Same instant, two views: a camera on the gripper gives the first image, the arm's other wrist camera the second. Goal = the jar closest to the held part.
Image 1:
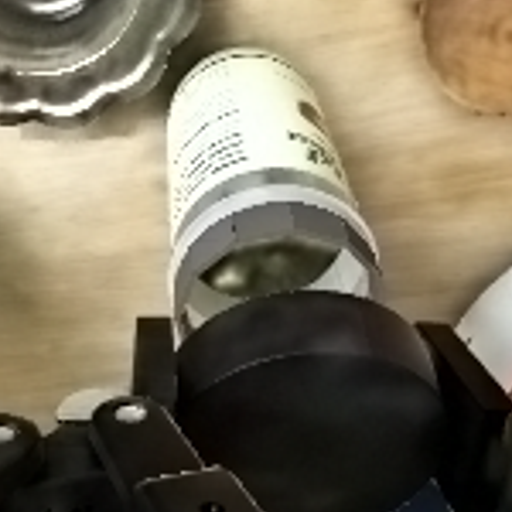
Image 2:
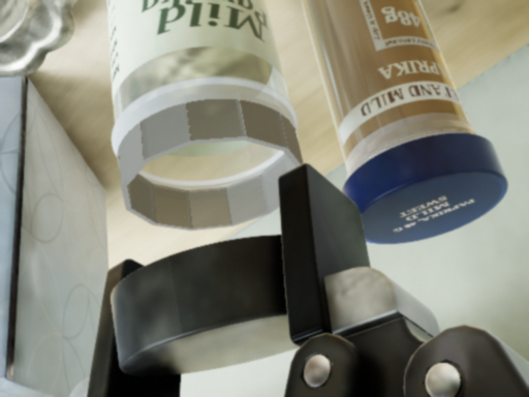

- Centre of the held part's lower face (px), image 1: (294,393)
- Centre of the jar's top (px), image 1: (280,320)
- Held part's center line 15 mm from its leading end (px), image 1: (305,454)
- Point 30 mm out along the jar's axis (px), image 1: (300,417)
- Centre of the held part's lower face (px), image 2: (226,279)
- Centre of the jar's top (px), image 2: (214,189)
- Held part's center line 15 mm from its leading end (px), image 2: (239,345)
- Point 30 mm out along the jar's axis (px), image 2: (231,306)
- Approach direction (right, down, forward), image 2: [-0.17, -0.87, 0.46]
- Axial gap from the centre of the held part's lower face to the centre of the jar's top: 23.5 mm
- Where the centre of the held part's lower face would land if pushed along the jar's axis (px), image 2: (213,190)
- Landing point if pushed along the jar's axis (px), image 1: (279,319)
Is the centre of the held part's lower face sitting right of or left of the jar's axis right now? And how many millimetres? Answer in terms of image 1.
Left, 0.2 mm
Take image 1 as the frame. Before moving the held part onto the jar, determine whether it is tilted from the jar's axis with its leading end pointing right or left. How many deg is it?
Right, 1.0 deg
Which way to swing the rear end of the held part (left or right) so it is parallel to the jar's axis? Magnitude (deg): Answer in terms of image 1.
Right, 1.0 deg
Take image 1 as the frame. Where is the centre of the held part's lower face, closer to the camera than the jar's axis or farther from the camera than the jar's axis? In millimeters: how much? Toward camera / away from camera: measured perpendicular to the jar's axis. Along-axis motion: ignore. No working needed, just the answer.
Closer, 0.2 mm
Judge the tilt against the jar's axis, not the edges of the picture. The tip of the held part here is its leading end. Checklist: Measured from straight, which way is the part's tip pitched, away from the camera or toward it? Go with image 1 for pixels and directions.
The tip is pitched 4.4° toward the camera.
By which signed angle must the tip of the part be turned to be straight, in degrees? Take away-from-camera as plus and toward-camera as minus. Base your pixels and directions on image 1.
+4.4°
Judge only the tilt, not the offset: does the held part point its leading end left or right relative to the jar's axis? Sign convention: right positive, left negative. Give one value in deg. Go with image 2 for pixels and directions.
-3.0
